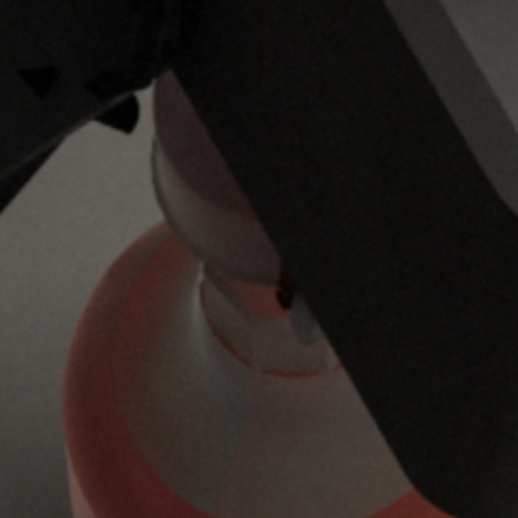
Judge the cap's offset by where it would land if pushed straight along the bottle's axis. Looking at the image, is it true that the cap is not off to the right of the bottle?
Yes
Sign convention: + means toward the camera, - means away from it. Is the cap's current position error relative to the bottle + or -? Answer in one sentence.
The error is -.
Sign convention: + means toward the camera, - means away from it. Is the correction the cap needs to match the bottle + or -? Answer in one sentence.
The correction is +.
